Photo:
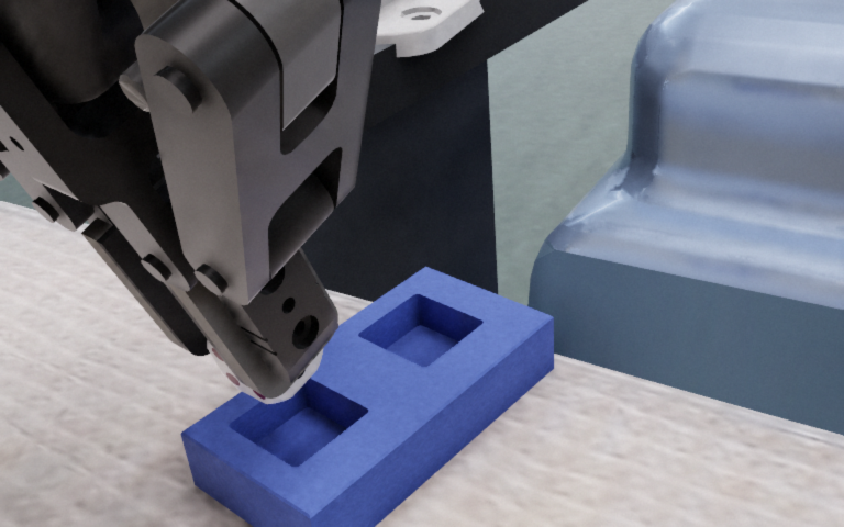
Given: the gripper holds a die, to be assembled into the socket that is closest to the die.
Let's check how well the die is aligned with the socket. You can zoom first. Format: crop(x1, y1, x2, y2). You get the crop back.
crop(200, 267, 460, 527)
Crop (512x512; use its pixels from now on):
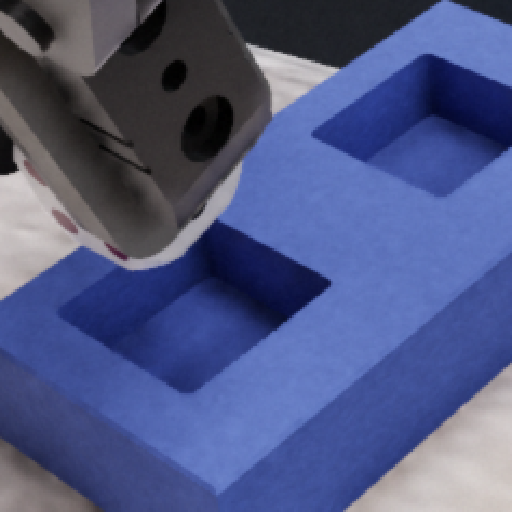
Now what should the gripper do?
Swing the die's top 12 degrees to the right and 9 degrees further from the camera, pivoting on its leading end. Shift the die 2 mm to the right and 3 mm nearer to the camera. Then slide it straight in.
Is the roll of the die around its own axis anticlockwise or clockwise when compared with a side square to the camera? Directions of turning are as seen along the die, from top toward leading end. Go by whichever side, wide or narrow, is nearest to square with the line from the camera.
anticlockwise
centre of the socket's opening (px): (194, 297)
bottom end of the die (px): (155, 205)
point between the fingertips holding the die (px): (88, 95)
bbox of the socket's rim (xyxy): [51, 209, 336, 397]
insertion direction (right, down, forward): [0.08, 0.85, 0.53]
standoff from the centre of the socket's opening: 11 mm
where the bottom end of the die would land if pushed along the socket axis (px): (171, 286)
